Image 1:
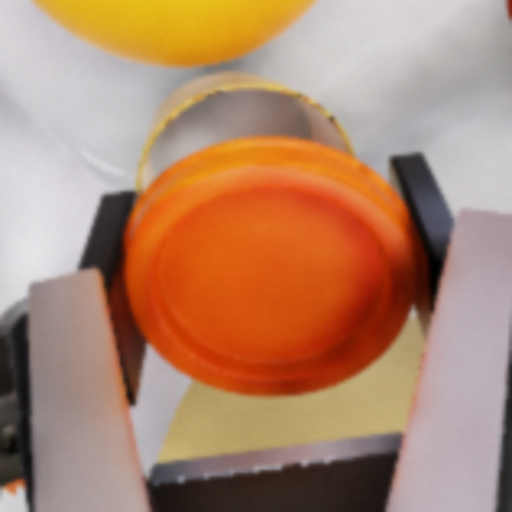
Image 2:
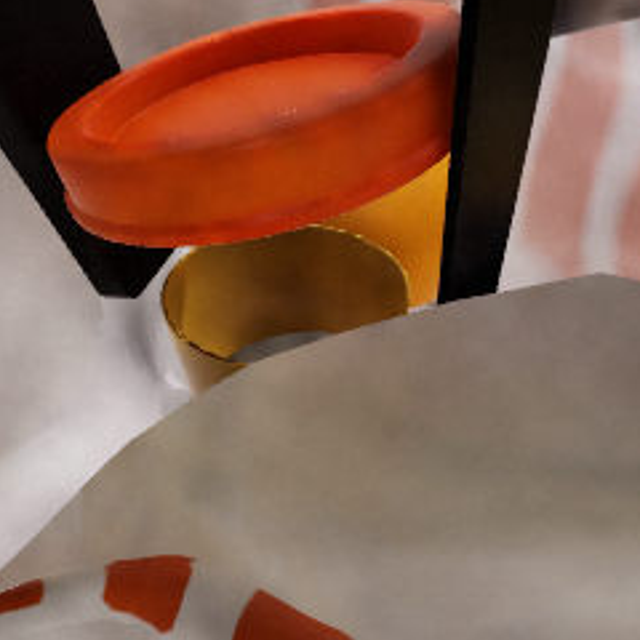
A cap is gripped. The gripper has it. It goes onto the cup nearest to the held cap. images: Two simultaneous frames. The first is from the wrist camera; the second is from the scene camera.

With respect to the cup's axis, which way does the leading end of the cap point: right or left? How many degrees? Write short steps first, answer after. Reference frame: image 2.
Leading end at (261, 140)
10 mm back along its center line: (237, 42)
If it were straight, that would be at (252, 39)
The difference has a component of 15.8 px left
At about 8.8 px/mm, that's 15.8 / 8.8 = 1.8 mm
Its rear end leans asin(1.8 / 10) = 10° that way, so its leading end points right
Answer: right, 10 deg
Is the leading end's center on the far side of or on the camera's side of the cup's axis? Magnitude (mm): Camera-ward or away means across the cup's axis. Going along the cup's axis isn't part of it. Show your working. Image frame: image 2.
Image 2: leading end at (261, 140), cup at (285, 282)
Image 1: leading end at (271, 263), cup at (251, 187)
Let g be the gap along the axis, d the offset away from image 2's camera, and s the offset to the right in image 2
s ≈ -2.1 mm
In image 2 it looks 17.9 mm out along the axis: 0.84 g + 0.55 d + 0.01 s = 17.9
In image 1 it looks 14.2 mm out along the axis: 0.41 g - 0.89 d - 0.19 s = 14.2
Solving: g = 24.2 mm, d = -4.4 mm
Answer: camera's side, 4.4 mm
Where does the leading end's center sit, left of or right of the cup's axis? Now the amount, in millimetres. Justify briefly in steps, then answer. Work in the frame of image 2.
Leading end at (261, 140), cup at (285, 282)
Gap along the axis ≈ 24.2 mm
Pushed straight on, it lands at (274, 297)
Its miss has a component of 11.6 px left
Scale that way ≈ 5.59 px/mm
Offset = 11.6 / 5.59 = 2.1 mm
Answer: left, 2.1 mm
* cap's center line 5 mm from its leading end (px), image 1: (272, 279)
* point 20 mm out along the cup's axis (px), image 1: (266, 229)
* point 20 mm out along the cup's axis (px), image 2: (277, 161)
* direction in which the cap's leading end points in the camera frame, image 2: [0.21, 0.60, 0.77]
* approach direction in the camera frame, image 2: [0.03, 0.62, 0.78]
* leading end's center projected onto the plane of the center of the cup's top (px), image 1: (252, 208)
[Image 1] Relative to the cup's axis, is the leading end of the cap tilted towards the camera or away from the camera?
towards
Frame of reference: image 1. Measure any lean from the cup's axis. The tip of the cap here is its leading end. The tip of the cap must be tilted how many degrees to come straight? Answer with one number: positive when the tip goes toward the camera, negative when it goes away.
-2°
